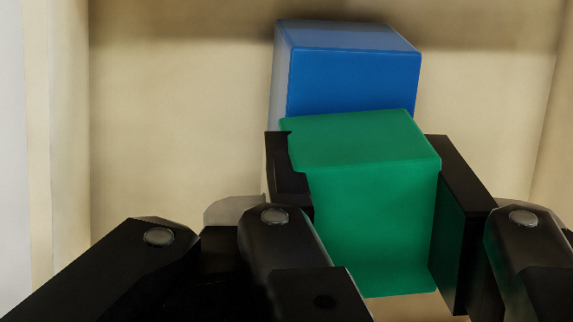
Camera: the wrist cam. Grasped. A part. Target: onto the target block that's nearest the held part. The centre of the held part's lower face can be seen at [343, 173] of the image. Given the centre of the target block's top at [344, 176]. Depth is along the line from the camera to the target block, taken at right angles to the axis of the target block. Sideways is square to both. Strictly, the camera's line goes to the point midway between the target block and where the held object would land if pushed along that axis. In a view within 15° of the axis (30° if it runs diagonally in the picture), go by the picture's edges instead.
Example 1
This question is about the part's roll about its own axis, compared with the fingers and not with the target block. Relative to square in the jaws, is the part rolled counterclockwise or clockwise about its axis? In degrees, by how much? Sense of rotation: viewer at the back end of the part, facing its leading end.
Counterclockwise, 5.1°
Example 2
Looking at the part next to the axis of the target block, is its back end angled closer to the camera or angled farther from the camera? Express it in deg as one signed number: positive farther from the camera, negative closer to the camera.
0.5
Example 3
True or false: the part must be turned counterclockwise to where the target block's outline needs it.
False
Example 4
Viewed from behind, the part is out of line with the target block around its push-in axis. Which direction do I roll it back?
Clockwise
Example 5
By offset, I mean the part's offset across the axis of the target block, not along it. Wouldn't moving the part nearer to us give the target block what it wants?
No
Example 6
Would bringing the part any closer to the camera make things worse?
Yes
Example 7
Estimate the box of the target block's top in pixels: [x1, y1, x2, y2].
[271, 46, 424, 290]
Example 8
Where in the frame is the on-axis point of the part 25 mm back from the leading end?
[365, 226]
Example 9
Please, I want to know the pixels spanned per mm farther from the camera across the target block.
3.9
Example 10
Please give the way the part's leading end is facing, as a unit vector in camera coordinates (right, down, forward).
[-0.08, -0.35, 0.93]
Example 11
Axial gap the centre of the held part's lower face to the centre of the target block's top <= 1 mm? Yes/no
Yes
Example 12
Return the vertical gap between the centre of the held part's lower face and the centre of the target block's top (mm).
0.7 mm
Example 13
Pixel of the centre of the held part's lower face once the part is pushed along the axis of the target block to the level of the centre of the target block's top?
[343, 172]
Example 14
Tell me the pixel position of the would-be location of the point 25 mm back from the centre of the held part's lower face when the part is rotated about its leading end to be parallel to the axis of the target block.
[365, 225]
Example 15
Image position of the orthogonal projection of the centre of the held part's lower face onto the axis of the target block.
[344, 177]
